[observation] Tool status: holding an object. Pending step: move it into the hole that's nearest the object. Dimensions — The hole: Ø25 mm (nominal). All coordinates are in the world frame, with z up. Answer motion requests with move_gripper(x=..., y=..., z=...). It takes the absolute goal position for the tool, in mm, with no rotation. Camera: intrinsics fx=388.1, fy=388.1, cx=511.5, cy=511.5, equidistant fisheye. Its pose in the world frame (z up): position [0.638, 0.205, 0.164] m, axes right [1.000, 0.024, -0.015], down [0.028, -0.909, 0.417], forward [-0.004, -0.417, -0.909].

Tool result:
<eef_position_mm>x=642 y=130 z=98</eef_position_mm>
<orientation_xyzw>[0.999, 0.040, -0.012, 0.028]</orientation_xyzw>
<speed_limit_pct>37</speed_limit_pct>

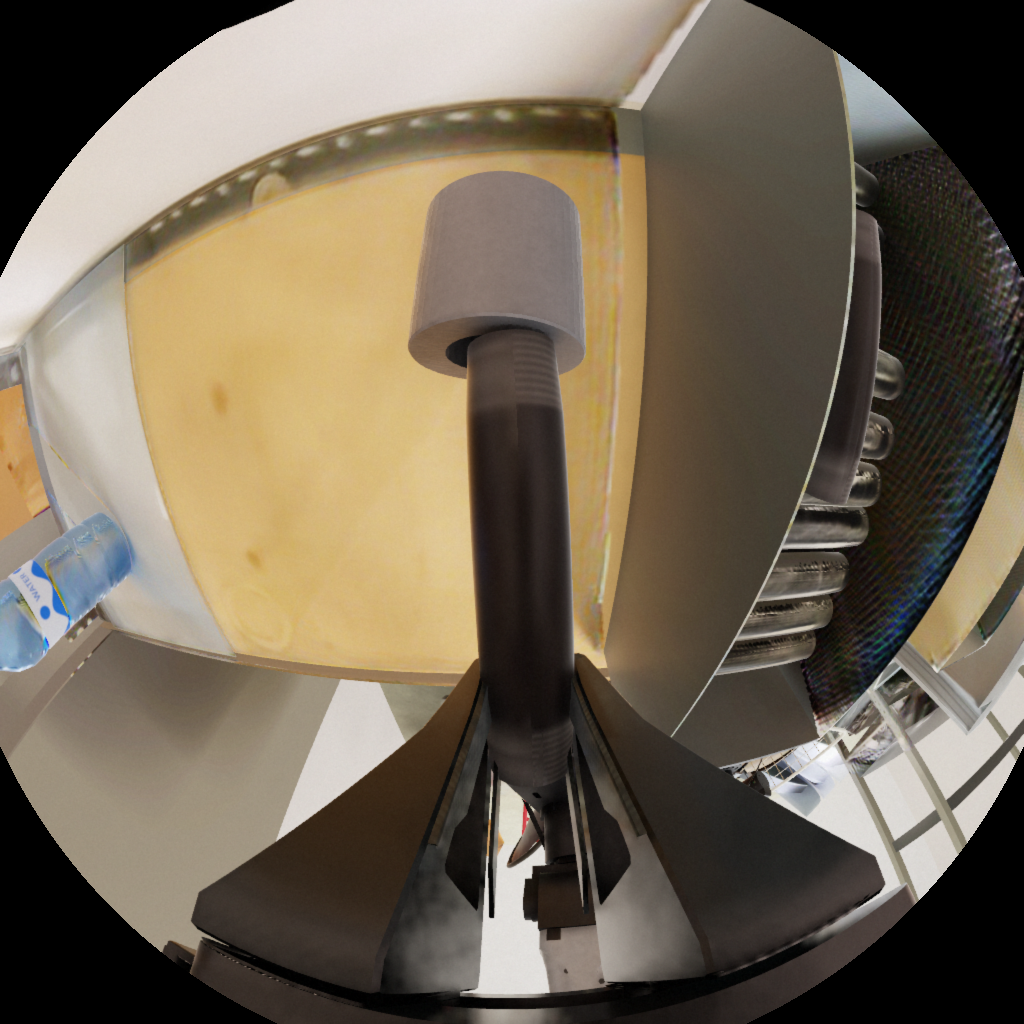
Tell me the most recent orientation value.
[0.999, 0.040, -0.012, 0.028]
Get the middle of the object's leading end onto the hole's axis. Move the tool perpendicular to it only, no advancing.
move_gripper(x=638, y=127, z=90)
